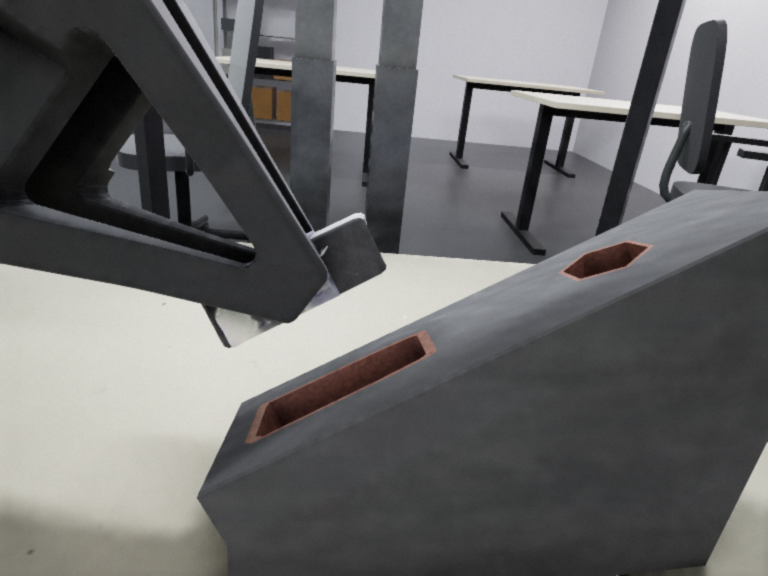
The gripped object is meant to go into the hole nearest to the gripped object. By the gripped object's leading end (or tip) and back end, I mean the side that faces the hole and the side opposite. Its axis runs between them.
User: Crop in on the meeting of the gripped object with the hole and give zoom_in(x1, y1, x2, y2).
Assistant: zoom_in(190, 240, 480, 530)
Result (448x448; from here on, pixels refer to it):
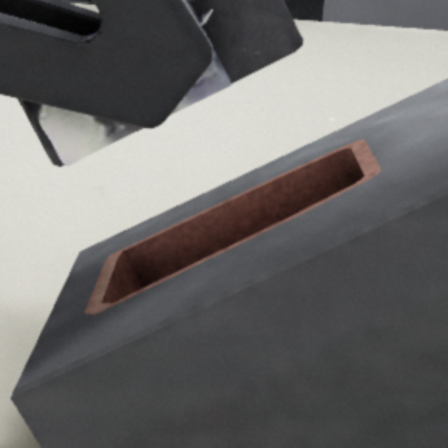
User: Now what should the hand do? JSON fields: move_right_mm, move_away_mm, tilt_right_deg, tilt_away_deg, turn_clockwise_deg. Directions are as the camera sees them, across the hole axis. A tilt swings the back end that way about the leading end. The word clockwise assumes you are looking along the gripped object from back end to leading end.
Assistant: {"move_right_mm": -1.9, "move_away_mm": -6.5, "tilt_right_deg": 0, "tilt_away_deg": 0, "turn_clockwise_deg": 1}
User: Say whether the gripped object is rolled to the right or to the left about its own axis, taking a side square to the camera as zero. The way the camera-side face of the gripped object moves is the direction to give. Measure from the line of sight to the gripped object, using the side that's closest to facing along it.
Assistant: Left
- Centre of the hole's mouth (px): (233, 220)
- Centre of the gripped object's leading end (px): (184, 98)
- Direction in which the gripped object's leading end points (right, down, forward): [0.42, 0.88, 0.21]
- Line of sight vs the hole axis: 71°
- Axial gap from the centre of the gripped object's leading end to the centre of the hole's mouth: 18.9 mm
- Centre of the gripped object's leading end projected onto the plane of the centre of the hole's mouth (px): (238, 202)
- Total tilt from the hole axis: 0°
